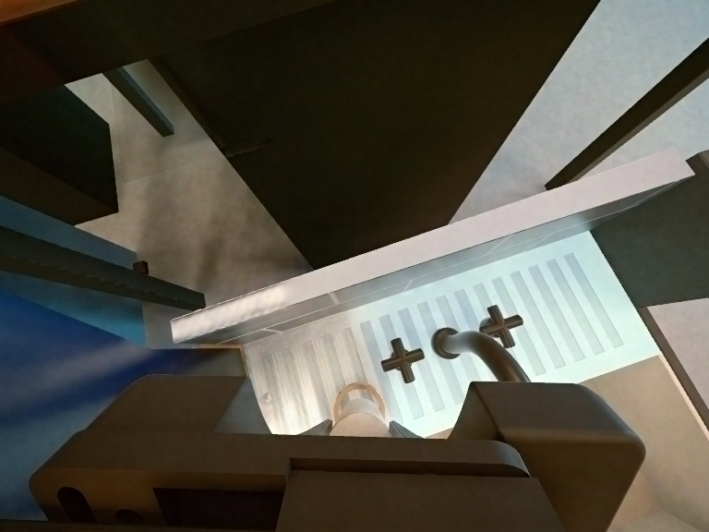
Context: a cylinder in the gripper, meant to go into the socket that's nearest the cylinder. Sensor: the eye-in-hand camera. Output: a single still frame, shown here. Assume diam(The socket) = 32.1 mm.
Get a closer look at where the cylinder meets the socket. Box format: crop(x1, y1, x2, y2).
crop(310, 380, 420, 490)
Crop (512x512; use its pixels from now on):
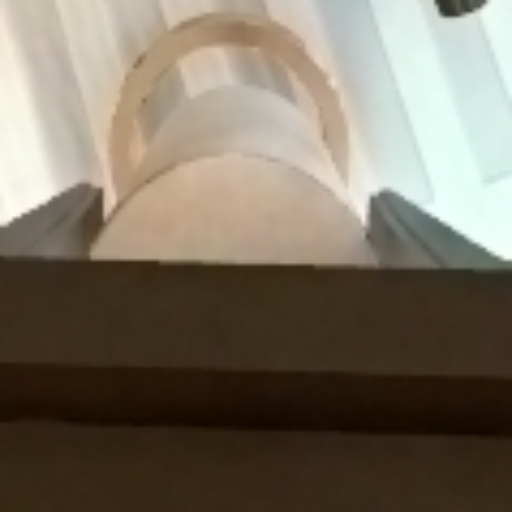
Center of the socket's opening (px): [229, 149]
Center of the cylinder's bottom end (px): [237, 190]
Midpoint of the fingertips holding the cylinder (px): [223, 221]
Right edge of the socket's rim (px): [327, 149]
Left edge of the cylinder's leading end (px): [140, 189]
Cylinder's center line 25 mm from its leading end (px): [237, 217]
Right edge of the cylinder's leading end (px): [335, 191]
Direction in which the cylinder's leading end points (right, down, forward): [0.02, 0.35, 0.94]
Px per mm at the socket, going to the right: 6.0
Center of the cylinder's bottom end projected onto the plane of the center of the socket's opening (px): [238, 157]
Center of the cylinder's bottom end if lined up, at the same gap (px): [226, 181]
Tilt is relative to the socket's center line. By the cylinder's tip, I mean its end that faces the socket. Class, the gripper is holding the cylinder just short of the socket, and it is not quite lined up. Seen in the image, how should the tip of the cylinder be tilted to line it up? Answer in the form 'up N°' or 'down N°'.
up 5°
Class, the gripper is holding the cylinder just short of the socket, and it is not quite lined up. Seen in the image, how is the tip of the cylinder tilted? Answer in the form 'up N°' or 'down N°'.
down 5°
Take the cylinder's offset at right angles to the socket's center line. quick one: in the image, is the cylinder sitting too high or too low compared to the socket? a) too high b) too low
b
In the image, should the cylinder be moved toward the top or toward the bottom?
Top
